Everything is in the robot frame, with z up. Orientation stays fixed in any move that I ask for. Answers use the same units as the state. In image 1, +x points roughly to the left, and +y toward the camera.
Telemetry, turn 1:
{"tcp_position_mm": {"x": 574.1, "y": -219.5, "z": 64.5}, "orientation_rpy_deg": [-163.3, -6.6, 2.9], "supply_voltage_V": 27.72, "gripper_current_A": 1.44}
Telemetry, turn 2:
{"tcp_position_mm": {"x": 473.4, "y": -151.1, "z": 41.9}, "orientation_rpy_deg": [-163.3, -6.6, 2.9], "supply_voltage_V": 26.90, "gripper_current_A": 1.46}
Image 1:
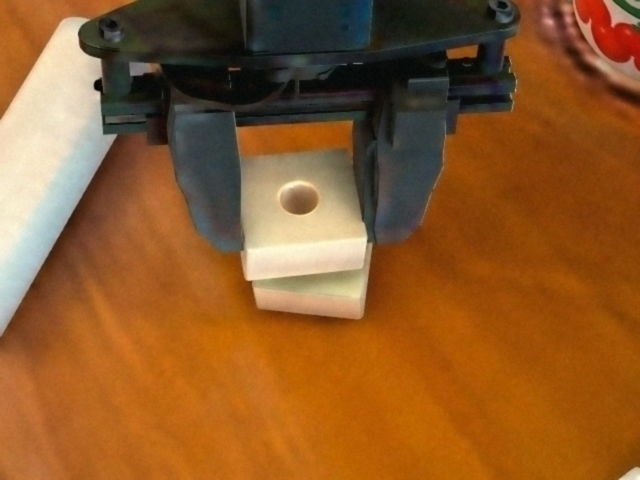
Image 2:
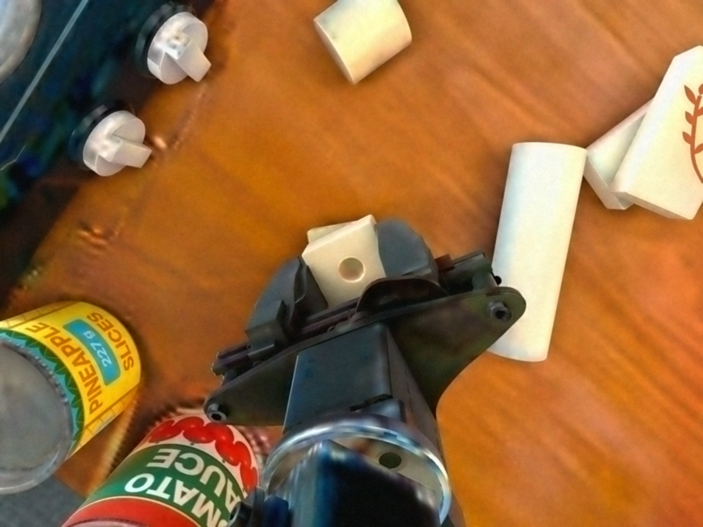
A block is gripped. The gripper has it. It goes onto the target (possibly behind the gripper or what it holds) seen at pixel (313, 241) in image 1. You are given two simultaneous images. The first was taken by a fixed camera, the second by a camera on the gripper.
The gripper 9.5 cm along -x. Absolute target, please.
{"x": 378.4, "y": -151.1, "z": 41.9}

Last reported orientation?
[-163.3, -6.6, 2.9]

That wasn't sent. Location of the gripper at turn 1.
{"x": 574.1, "y": -219.5, "z": 64.5}

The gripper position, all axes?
{"x": 473.4, "y": -151.1, "z": 41.9}
